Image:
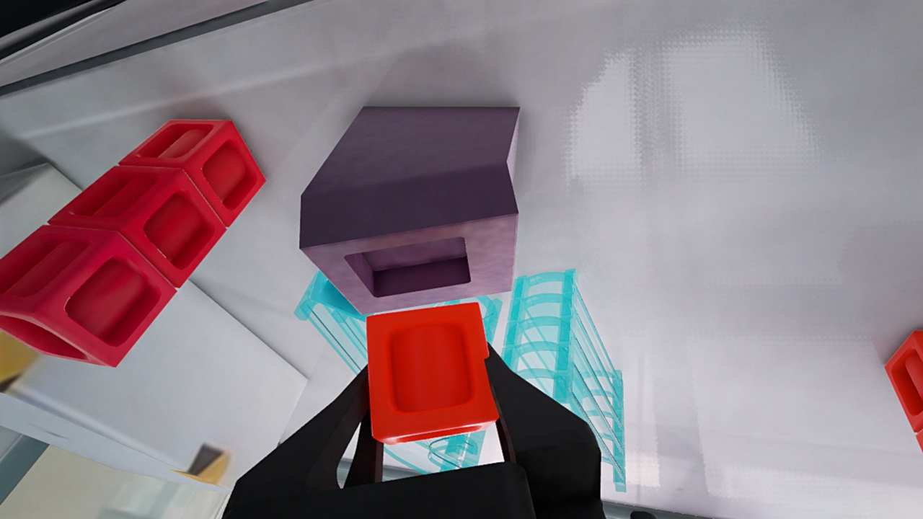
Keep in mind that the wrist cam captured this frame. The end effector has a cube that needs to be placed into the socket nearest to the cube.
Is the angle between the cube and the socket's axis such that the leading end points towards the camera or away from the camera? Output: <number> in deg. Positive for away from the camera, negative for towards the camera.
0

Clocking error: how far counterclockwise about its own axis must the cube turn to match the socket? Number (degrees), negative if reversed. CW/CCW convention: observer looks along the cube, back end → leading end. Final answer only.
7

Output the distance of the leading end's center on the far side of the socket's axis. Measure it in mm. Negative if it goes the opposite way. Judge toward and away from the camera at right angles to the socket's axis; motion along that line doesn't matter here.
2
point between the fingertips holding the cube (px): x=431, y=362
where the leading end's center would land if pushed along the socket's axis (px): x=419, y=272

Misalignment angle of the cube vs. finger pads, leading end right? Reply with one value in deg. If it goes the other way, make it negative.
0
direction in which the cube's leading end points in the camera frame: [-0.15, -0.89, 0.43]
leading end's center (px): x=424, y=324

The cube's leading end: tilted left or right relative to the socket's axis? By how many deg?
left, 1°
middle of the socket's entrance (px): x=414, y=270

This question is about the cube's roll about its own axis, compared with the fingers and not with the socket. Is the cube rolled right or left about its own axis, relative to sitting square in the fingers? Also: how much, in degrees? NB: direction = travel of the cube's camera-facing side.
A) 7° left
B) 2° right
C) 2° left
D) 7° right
D
